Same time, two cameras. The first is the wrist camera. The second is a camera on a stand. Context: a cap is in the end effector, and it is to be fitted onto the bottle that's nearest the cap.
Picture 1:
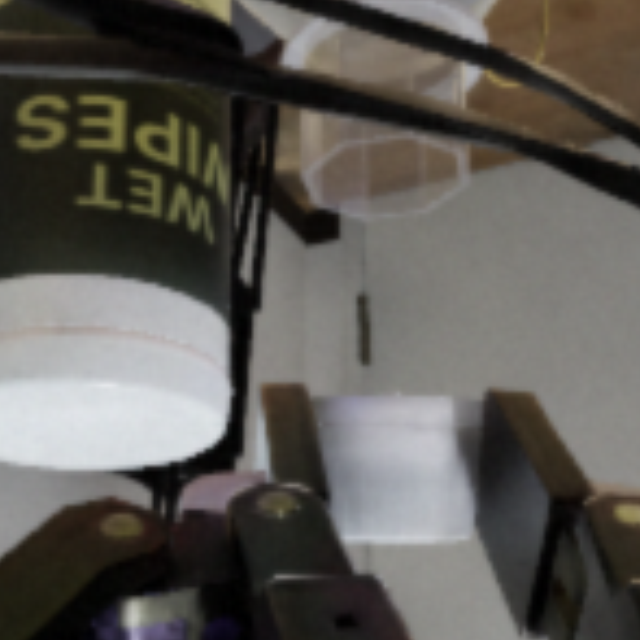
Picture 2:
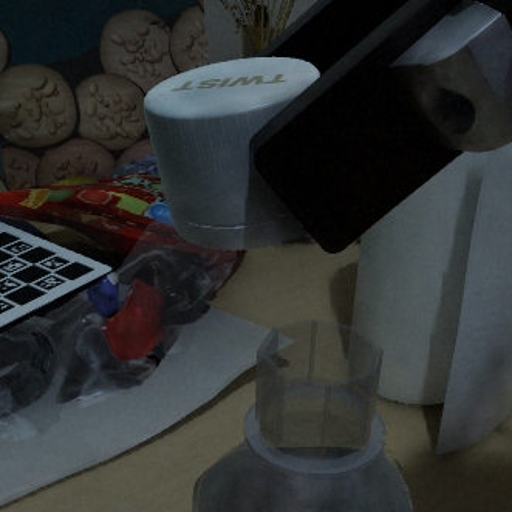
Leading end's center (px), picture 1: [381, 403]
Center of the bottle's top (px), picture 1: [386, 179]
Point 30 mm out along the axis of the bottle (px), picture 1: [391, 361]
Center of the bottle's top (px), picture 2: [321, 350]
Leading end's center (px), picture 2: [261, 206]
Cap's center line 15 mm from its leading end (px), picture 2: [242, 123]
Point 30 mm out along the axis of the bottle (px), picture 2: [332, 216]
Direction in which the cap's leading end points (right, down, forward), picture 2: [0.11, 0.77, 0.62]
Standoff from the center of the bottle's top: 32.3 mm
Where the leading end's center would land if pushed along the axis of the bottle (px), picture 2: [258, 356]
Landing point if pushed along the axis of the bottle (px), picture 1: [376, 220]
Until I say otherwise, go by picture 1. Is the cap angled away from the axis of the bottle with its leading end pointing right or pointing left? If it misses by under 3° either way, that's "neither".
neither
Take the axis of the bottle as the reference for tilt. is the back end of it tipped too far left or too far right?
left
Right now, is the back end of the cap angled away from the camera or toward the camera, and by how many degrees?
Away from the camera, 14 degrees
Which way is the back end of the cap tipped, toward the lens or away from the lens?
Away from the lens
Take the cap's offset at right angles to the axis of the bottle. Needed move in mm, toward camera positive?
13.3 mm
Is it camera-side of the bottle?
No.
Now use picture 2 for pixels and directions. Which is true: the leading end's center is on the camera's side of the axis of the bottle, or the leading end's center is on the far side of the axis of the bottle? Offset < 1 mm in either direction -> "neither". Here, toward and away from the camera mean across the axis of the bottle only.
Camera's side
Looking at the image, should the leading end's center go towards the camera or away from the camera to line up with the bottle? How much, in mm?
3.4 mm away
